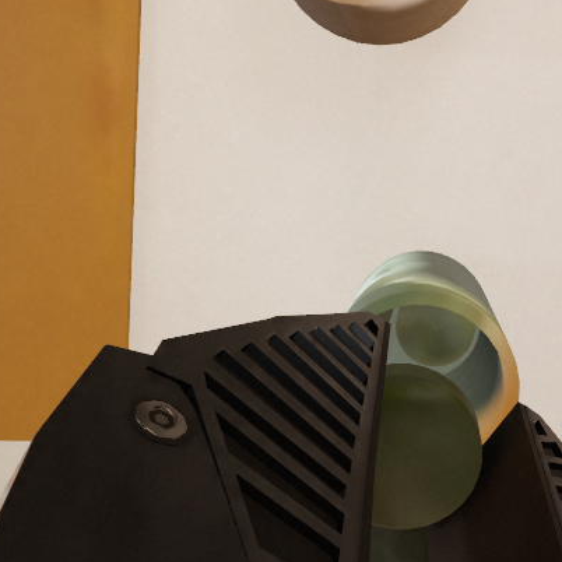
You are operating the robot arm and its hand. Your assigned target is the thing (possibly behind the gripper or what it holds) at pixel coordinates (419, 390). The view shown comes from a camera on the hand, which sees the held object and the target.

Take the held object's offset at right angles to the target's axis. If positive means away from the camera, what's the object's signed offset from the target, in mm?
+3.1 mm

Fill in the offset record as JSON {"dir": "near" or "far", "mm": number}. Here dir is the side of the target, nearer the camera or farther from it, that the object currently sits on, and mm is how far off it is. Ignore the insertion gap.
{"dir": "far", "mm": 3.1}

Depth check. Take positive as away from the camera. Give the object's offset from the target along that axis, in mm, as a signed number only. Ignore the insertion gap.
+3.1

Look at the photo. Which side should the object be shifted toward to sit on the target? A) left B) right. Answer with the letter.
B
